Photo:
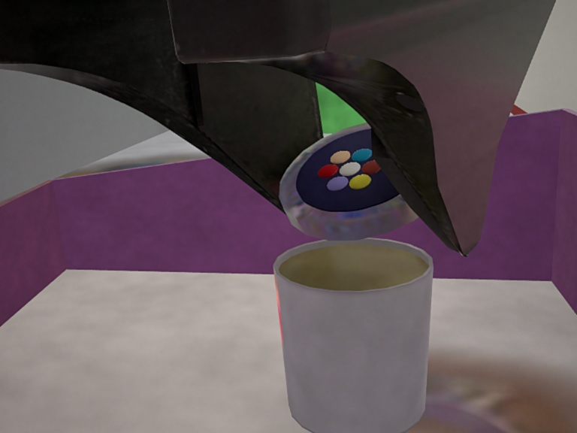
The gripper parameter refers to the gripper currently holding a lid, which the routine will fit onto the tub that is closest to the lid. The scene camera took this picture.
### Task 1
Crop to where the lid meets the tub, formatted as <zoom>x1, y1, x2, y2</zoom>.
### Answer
<zoom>240, 50, 520, 330</zoom>
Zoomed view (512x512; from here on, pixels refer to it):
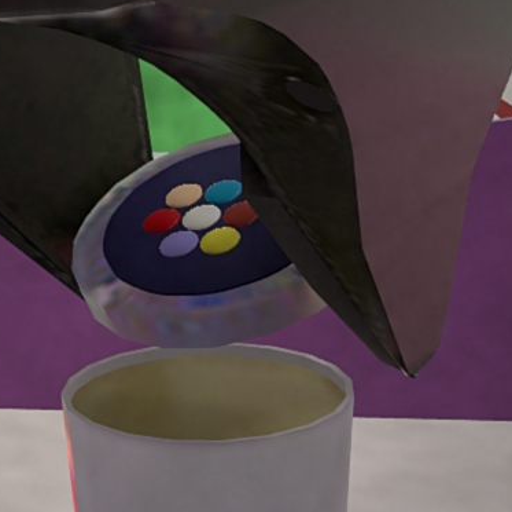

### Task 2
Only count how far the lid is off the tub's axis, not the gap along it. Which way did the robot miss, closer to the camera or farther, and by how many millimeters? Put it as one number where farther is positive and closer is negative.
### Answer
+7 mm

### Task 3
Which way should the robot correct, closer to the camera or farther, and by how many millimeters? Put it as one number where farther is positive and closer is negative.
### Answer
-7 mm

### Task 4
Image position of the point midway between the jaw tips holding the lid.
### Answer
(245,347)

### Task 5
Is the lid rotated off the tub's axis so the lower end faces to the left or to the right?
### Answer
right

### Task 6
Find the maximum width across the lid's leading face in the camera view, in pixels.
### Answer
317 px

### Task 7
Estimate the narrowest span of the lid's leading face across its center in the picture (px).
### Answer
181 px

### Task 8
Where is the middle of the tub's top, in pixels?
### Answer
(206,386)

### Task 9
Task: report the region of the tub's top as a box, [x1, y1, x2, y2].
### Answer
[113, 356, 300, 420]

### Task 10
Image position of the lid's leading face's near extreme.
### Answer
(250,340)

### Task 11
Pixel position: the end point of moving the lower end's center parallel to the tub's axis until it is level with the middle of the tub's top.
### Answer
(232,370)

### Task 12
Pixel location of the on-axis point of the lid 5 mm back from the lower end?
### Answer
(221,215)

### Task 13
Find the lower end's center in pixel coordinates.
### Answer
(230,241)

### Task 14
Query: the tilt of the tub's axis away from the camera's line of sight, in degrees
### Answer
70.1°

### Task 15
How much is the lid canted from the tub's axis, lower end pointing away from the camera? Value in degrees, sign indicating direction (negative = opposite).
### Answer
22.6

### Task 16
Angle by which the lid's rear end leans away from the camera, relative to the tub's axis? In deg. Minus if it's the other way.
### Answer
-22.6

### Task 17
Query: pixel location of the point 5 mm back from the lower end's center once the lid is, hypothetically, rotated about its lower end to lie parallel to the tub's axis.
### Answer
(229,209)
